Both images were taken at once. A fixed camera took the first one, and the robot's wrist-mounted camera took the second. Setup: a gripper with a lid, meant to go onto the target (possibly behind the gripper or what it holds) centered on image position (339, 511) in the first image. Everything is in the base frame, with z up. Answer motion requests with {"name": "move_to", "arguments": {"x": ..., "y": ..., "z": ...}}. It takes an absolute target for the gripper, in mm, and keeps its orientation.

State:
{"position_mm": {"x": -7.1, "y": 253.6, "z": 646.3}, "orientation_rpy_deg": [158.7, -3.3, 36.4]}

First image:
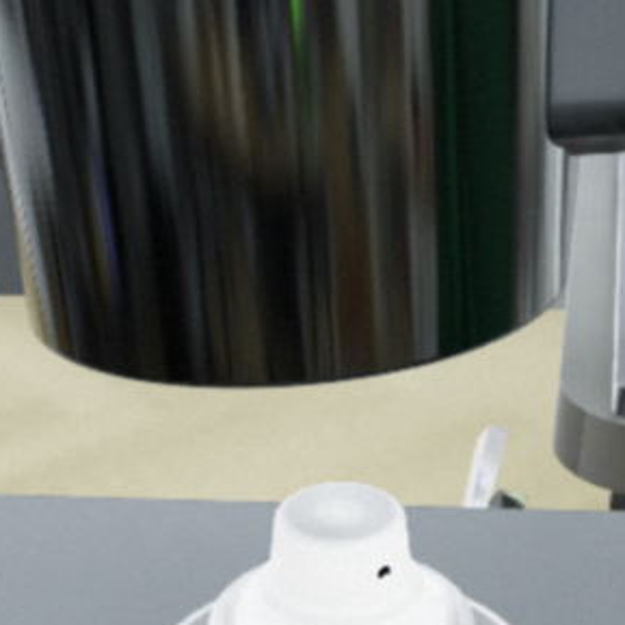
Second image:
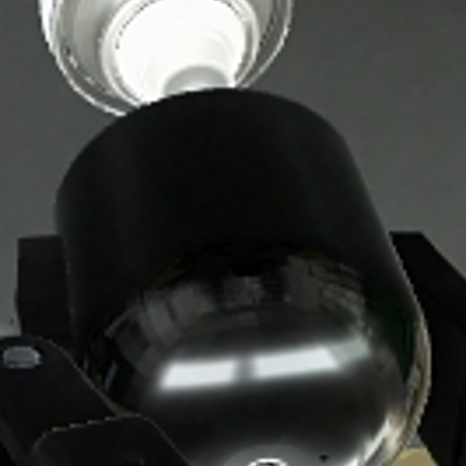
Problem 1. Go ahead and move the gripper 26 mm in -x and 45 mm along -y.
{"name": "move_to", "arguments": {"x": -33.1, "y": 208.6, "z": 646.3}}
